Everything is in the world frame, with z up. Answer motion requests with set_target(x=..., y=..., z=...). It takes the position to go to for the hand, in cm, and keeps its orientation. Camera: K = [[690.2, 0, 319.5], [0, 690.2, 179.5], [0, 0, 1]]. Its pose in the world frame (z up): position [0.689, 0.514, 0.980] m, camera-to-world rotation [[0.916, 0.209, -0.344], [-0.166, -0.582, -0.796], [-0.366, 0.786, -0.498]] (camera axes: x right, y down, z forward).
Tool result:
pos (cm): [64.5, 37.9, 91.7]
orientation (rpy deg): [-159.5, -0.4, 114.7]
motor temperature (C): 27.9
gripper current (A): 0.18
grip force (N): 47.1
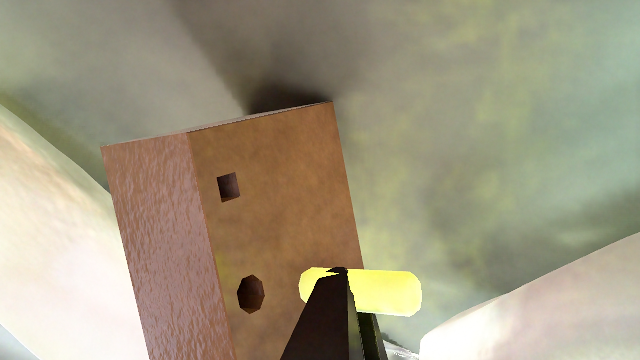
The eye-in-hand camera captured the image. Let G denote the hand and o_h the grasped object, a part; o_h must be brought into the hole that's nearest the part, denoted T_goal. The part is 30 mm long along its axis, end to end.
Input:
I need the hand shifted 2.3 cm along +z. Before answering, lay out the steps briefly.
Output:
Now at [64.5, 37.9, 91.7]
Move by [0.0, 0.0, 2.3]
x: 64.5 + 0.0 = 64.5
y: 37.9 + 0.0 = 37.9
z: 91.7 + 2.3 = 94.0
Answer: set_target(x=64.5, y=37.9, z=94.0)

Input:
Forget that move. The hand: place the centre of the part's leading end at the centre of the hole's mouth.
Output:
set_target(x=63.0, y=37.1, z=92.0)

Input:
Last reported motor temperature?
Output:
27.9 C
